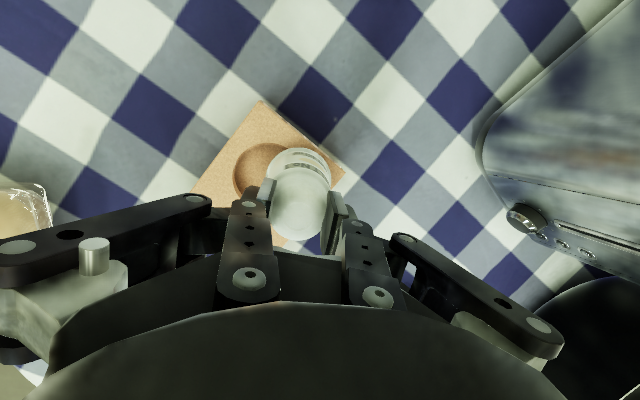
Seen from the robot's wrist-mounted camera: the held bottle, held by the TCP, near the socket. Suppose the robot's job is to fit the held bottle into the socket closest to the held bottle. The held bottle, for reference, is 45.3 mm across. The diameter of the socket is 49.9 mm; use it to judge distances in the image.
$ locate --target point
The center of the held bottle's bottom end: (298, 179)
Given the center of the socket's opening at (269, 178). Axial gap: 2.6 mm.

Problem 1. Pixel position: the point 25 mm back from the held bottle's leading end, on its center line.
(298, 189)
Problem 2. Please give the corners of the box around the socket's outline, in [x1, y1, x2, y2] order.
[232, 142, 304, 212]
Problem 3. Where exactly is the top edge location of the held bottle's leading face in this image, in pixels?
(297, 147)
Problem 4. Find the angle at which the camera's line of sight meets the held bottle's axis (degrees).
14
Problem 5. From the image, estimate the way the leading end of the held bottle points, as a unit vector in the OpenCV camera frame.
[-0.06, -0.31, 0.95]
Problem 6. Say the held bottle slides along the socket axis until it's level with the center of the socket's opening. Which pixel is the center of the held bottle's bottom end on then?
(298, 178)
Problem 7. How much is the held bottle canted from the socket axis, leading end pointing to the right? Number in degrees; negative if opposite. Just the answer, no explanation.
4
